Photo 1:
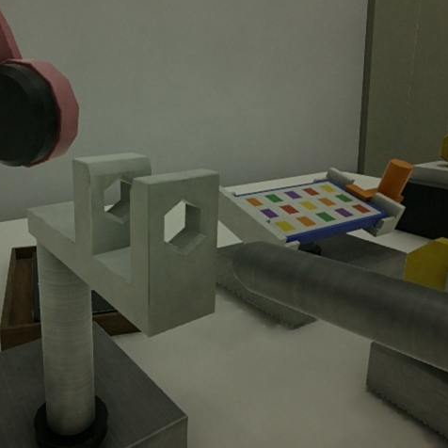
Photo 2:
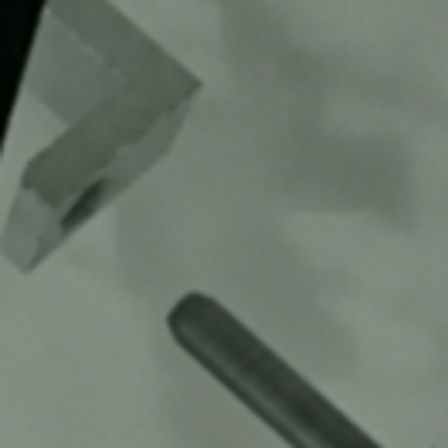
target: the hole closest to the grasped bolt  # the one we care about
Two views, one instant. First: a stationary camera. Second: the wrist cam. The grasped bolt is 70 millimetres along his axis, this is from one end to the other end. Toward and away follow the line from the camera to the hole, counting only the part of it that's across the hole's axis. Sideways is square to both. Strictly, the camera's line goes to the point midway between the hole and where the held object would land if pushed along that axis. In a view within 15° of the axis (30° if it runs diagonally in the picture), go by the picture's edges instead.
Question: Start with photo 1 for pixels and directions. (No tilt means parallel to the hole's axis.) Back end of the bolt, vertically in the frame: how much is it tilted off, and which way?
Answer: 4.4°, up
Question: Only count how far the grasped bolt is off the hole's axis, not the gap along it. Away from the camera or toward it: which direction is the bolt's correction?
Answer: Away from the camera.
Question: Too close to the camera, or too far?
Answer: Too close.
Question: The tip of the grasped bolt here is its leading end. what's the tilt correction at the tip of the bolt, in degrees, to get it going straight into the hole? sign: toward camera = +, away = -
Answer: -3.0°
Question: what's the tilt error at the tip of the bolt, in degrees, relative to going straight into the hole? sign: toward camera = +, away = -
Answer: +3.0°
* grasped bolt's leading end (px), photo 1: (242, 260)
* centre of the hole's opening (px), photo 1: (185, 226)
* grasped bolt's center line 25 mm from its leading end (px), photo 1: (424, 322)
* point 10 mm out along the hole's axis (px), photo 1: (220, 241)
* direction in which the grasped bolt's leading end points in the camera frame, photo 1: [-0.60, -0.12, 0.79]
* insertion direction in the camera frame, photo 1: [-0.53, -0.17, 0.83]
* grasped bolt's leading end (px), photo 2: (179, 305)
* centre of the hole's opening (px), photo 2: (86, 203)
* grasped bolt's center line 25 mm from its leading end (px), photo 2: (317, 429)
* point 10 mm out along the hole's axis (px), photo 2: (140, 252)
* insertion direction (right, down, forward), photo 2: [-0.74, -0.66, 0.17]
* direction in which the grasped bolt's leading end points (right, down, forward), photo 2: [-0.73, -0.63, 0.26]
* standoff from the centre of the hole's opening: 18 mm
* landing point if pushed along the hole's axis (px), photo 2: (81, 215)
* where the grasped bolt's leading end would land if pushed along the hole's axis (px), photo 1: (172, 229)
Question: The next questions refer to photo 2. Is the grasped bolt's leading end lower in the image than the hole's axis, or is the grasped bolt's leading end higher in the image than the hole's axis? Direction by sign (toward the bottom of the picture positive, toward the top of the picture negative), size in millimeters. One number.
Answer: +2
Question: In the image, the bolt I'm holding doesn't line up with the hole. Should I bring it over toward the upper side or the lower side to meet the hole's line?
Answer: upper
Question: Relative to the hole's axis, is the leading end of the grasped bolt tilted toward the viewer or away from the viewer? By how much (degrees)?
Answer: away, 5.3 degrees
